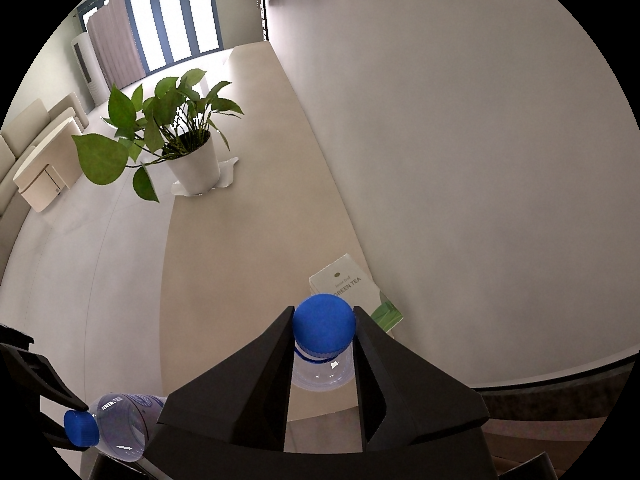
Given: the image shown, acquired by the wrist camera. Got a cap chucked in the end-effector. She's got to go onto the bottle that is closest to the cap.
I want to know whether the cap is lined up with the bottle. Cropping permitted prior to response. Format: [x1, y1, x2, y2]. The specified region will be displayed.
[280, 270, 400, 390]
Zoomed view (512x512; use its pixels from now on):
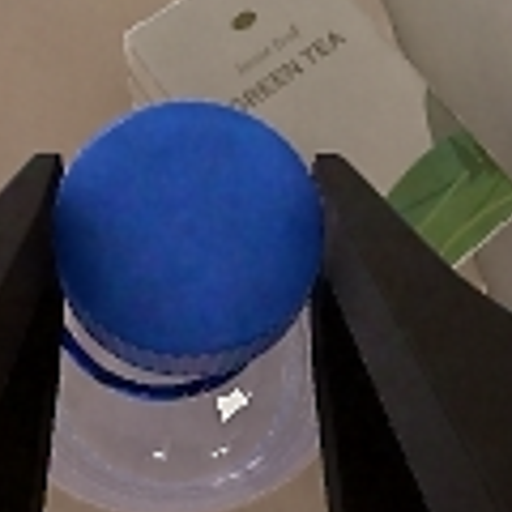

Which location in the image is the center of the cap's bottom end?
x=186, y=252

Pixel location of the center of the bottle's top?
x=161, y=272

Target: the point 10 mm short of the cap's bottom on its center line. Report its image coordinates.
x=188, y=228

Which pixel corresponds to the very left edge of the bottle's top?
x=52, y=271

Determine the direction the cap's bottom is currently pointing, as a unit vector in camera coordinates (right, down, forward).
[0.00, 0.59, 0.80]

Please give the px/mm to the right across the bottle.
8.5

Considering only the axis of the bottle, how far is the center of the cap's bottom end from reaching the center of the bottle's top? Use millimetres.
Hard to tell from nearly end-on: roughly 0 to 13 mm. A side view would settle it.

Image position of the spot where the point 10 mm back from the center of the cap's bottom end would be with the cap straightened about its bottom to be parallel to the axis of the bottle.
x=187, y=233

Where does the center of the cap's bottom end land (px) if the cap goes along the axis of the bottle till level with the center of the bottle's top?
x=186, y=258

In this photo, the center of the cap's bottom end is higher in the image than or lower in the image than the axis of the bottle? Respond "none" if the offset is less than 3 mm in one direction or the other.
none

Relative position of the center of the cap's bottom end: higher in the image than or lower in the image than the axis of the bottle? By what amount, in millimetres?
1.7 mm higher

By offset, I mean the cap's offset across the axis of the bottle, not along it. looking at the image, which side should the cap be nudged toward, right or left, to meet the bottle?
left

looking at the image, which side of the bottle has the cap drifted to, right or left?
right
